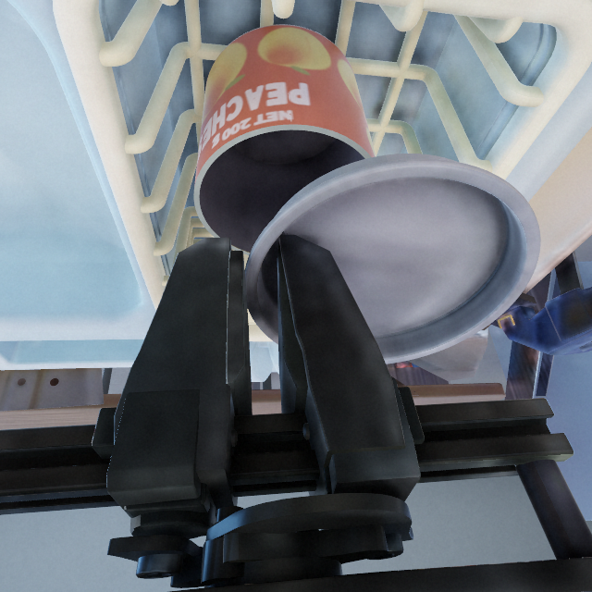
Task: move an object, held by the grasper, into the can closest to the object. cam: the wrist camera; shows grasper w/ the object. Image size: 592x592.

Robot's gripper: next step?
Swing the object's back end 10° to the far side, pivoting on its leading end. Move the object 23 mm left and 19 mm to the far side. Then push it straight in.
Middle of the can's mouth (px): [289, 205]
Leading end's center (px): [380, 264]
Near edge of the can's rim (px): [271, 130]
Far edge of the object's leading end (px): [381, 333]
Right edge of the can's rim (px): [378, 191]
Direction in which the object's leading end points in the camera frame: [-0.05, -0.76, 0.65]
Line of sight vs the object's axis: 47°
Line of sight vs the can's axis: 47°
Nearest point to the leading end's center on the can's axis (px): [297, 314]
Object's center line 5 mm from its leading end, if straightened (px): [384, 281]
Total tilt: 10°
